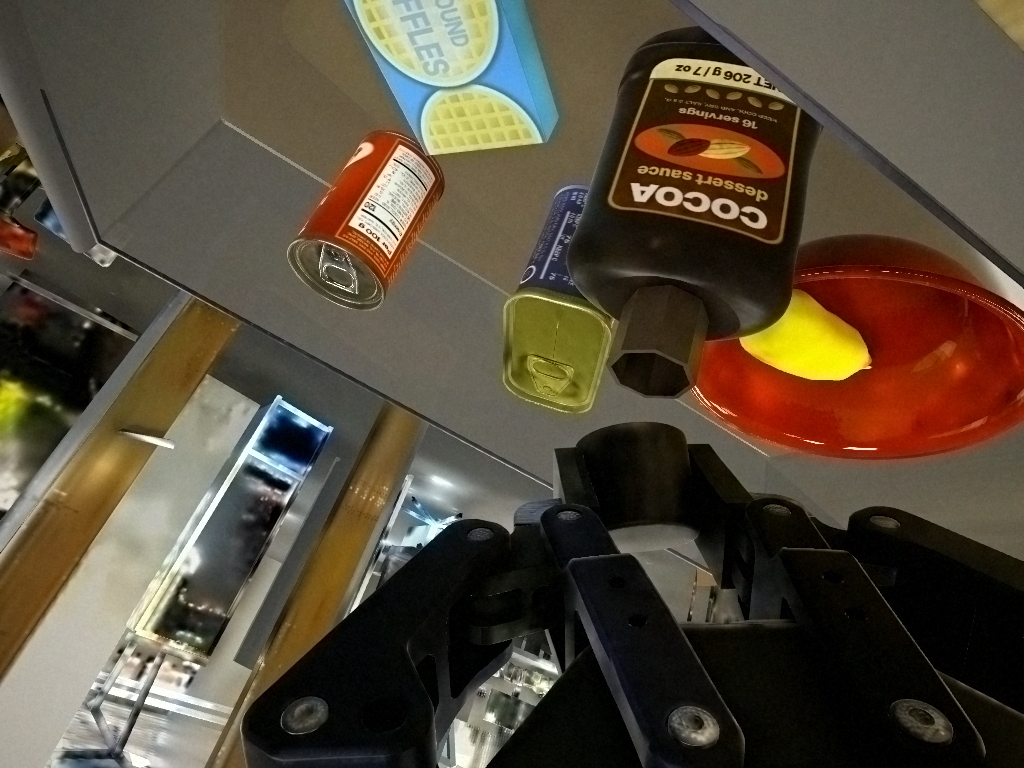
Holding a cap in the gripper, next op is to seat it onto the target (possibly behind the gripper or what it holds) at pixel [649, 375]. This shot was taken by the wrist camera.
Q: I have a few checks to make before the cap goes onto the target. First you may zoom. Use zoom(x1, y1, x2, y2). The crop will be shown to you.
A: zoom(530, 290, 800, 560)
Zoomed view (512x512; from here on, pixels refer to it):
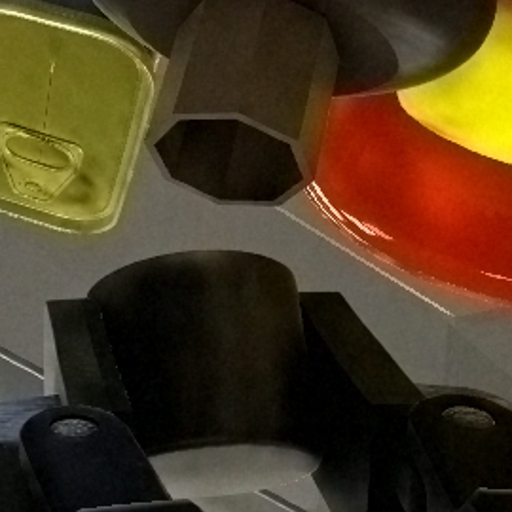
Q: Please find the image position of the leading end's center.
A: [188, 292]
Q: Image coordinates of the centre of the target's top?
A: [227, 162]
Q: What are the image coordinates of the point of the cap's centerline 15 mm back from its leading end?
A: [201, 392]
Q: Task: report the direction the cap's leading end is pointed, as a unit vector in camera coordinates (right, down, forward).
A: [-0.02, -0.88, 0.48]
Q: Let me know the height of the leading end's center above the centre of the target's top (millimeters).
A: 19.8
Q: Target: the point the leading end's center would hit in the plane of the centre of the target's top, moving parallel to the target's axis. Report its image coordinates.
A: [217, 180]
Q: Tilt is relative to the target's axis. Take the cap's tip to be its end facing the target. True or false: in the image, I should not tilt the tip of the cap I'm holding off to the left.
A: True
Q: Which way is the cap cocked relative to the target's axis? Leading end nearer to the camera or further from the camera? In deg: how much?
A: 3° nearer
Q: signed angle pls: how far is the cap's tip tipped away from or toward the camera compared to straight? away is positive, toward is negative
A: -3°
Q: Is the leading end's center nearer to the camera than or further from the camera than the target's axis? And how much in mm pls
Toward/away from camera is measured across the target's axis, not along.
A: 5.6 mm further
